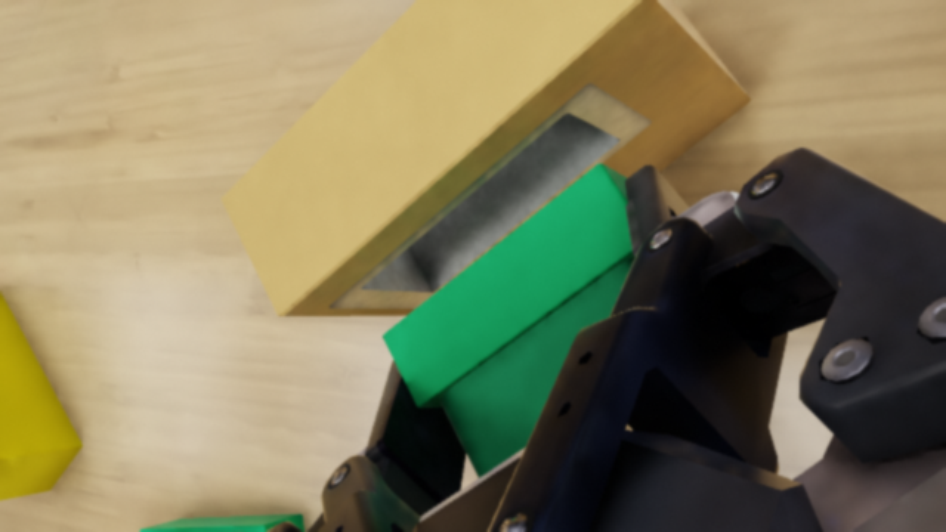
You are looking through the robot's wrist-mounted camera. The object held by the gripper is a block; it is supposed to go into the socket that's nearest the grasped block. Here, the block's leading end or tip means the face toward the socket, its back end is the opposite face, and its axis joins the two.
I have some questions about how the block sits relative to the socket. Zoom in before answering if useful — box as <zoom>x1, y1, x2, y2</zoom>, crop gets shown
<zoom>250, 0, 720, 470</zoom>
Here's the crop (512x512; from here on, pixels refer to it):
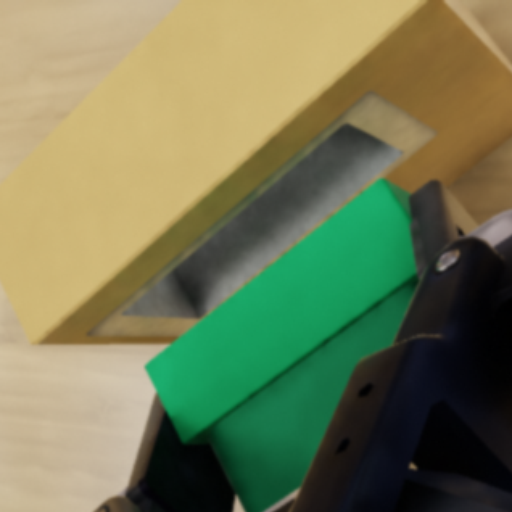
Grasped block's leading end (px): [291, 286]
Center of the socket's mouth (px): [263, 233]
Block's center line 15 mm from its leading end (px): [326, 346]
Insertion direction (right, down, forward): [-0.48, -0.81, 0.33]
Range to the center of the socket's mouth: 19.8 cm
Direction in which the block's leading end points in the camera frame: [-0.45, -0.81, 0.38]
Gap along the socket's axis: 14.5 mm
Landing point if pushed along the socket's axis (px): [257, 232]
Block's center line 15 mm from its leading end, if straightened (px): [328, 346]
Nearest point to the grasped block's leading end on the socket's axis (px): [296, 287]
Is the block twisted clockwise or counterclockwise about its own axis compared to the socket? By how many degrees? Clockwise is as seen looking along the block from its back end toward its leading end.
1° clockwise
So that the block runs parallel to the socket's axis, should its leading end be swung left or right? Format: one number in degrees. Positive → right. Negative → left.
-1
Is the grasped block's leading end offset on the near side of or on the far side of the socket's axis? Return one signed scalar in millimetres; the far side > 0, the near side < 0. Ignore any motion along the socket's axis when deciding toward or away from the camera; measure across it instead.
-2.5
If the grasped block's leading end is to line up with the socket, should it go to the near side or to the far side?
Far side
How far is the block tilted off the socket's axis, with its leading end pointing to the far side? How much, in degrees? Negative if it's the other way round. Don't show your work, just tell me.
3
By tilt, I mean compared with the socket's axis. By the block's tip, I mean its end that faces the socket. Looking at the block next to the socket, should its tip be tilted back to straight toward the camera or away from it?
Its tip should be tilted back toward the camera.
